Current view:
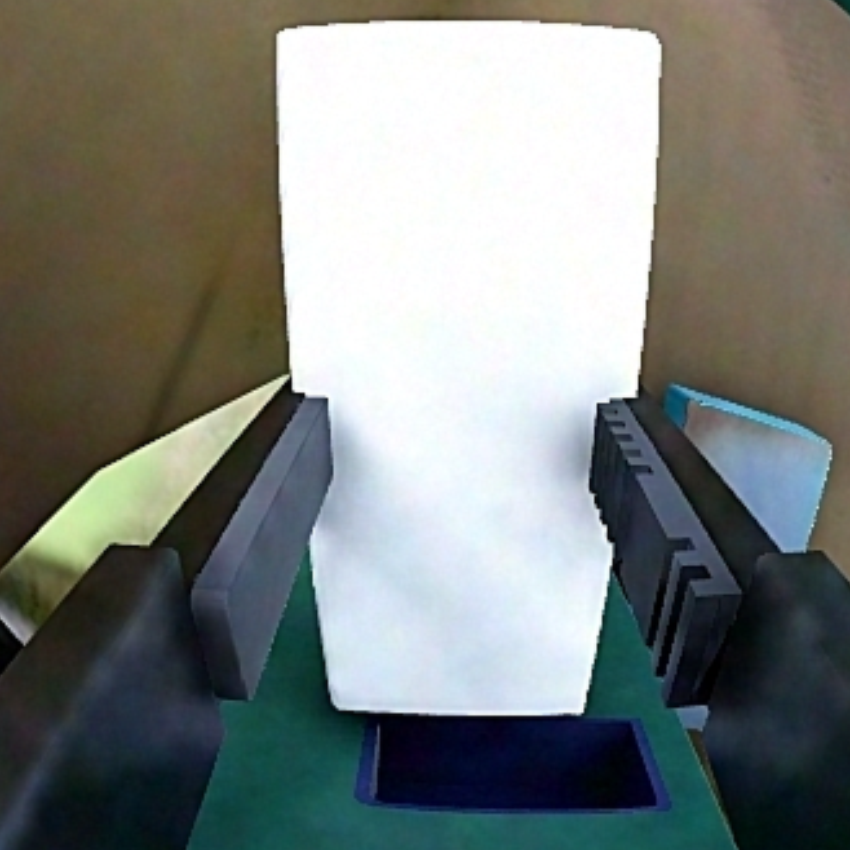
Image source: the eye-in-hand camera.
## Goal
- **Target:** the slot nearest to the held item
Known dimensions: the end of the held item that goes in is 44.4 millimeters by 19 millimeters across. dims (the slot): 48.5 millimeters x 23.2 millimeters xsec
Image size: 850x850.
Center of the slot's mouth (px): (513, 762)
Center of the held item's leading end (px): (458, 681)
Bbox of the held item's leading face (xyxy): [332, 644, 583, 716]
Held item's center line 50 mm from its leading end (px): (461, 431)
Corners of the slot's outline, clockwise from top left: (380, 712), (630, 721), (659, 806), (368, 800)
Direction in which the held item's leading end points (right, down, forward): [0.00, 0.92, 0.38]
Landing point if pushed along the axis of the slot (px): (454, 714)
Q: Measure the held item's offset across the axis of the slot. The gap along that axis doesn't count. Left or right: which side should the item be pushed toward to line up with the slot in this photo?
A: right
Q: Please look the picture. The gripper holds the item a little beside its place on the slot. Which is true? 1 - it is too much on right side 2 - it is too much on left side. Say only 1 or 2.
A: 2
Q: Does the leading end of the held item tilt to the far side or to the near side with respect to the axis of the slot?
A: Far side
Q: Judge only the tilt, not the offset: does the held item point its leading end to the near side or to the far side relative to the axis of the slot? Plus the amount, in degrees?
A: Far side, 8°
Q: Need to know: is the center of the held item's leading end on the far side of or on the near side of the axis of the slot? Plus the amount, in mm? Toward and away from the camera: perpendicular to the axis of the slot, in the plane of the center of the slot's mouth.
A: Far side, 11 mm
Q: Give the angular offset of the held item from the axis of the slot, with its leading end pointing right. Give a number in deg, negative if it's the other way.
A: +4
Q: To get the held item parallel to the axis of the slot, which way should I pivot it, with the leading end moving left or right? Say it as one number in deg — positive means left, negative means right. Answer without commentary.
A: +4
